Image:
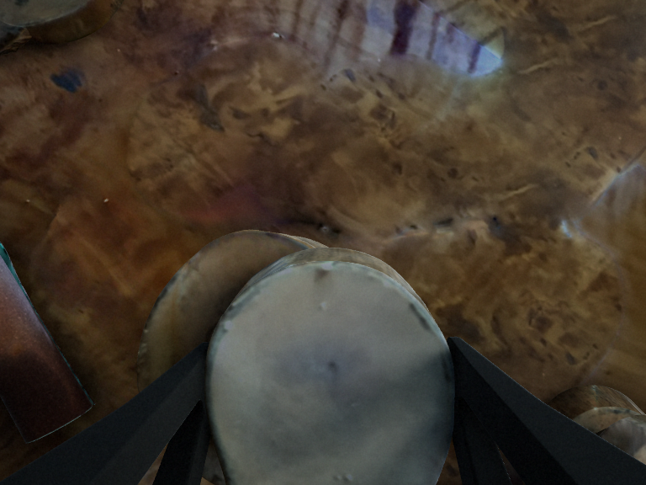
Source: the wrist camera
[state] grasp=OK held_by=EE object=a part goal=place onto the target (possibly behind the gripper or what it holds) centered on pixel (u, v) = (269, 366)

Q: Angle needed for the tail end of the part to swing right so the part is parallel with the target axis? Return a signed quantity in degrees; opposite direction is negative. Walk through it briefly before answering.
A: Leading end at (322, 378)
10 mm back along its center line: (321, 391)
If it were straight, that would be at (324, 390)
The difference has a component of 3.5 px left
At about 3.76 px/mm, that's 3.5 / 3.76 = 0.9 mm
Its tail end leans asin(0.9 / 10) = 5° that way, so its leading end points right
Answer: 5
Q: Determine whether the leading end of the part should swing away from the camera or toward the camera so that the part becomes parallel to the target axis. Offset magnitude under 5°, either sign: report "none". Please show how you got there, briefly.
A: If it were straight, the part would be seen about 19° from end-on
It's seen about 20° from end-on
Its tail end leans 20 - 19 = 1° away from the camera, so its leading end points toward the camera
Answer: none
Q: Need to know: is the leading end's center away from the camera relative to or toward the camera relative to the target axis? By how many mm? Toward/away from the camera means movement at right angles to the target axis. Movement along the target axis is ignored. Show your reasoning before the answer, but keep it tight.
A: Leading end at (322, 378), target at (269, 366)
Gap along the axis ≈ 3.9 mm
Pushed straight on, it lands at (321, 373)
Its miss has a component of 7.8 px away from the camera
Scale that way ≈ 3.35 px/mm
Offset = 7.8 / 3.35 = 2.3 mm
Answer: 2.3 mm away
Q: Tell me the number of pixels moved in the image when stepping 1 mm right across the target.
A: 3.4
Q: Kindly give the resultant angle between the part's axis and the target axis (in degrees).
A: 6
